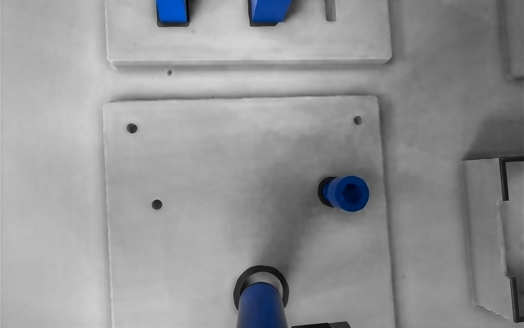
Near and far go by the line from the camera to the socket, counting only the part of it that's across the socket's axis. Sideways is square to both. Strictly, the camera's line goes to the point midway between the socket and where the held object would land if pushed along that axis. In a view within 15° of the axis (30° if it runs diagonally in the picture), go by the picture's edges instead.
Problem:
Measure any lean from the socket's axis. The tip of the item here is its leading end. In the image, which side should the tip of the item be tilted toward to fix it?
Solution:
Left

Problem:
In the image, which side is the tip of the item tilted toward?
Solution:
Right

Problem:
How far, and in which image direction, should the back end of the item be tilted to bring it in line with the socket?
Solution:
7° to the right

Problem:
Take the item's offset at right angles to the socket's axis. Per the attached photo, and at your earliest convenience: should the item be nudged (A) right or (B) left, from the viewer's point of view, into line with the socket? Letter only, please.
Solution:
A

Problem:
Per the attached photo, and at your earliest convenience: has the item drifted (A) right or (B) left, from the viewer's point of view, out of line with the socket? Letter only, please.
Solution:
B
